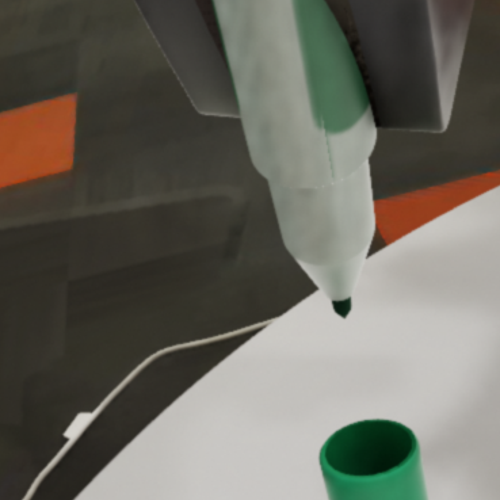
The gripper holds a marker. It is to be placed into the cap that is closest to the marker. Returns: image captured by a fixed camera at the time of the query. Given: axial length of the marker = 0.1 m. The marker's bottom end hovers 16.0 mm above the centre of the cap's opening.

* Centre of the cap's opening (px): [368, 448]
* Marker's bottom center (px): [344, 319]
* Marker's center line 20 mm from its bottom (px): [319, 182]
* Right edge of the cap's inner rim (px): [412, 439]
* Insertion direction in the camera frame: [0.24, 0.80, 0.54]
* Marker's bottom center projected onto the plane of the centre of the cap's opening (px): [369, 445]
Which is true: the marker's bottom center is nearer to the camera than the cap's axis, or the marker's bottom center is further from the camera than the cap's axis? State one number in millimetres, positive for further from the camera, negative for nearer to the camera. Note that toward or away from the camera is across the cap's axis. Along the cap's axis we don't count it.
0.4
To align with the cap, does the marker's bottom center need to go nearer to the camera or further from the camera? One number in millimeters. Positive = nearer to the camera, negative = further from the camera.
0.4
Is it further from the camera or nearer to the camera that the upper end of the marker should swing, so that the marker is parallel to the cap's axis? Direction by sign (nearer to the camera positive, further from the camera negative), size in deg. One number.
-24
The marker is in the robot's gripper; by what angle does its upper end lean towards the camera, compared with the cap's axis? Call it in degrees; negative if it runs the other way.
24
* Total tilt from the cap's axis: 24°
